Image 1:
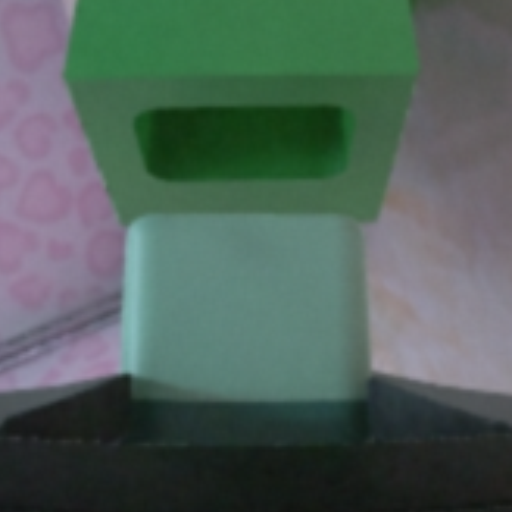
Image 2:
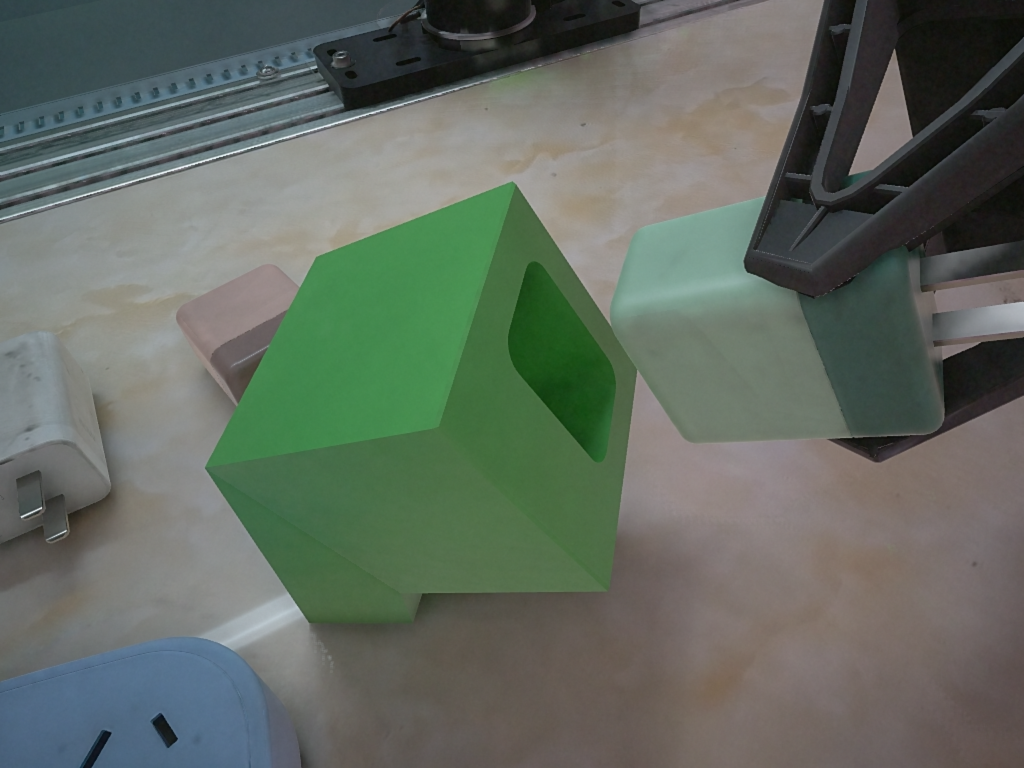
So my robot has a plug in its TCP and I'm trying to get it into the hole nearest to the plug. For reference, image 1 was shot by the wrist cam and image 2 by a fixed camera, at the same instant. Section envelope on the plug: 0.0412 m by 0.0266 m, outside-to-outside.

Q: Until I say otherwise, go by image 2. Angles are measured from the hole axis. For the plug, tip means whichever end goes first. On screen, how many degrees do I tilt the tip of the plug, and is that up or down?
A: 4°, down

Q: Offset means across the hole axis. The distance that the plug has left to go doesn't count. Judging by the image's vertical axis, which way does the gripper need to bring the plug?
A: Down

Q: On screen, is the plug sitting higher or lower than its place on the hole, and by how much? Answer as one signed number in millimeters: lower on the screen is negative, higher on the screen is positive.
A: +1.1 mm

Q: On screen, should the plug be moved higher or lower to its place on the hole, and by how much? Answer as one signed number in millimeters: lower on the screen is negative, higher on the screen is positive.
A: -1.1 mm

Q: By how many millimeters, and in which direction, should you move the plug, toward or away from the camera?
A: 1.2 mm toward the camera

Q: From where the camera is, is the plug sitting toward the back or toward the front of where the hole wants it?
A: back

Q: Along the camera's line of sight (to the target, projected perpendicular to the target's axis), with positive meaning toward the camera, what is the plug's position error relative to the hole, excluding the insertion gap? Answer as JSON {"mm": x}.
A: {"mm": -1.2}

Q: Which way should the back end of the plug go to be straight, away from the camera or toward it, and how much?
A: Away from the camera, 5 degrees.

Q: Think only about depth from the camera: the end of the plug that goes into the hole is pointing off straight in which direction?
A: Away from the camera

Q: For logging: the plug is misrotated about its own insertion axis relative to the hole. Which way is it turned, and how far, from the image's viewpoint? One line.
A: clockwise 2 degrees

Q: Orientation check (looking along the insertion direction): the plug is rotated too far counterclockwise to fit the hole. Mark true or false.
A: False
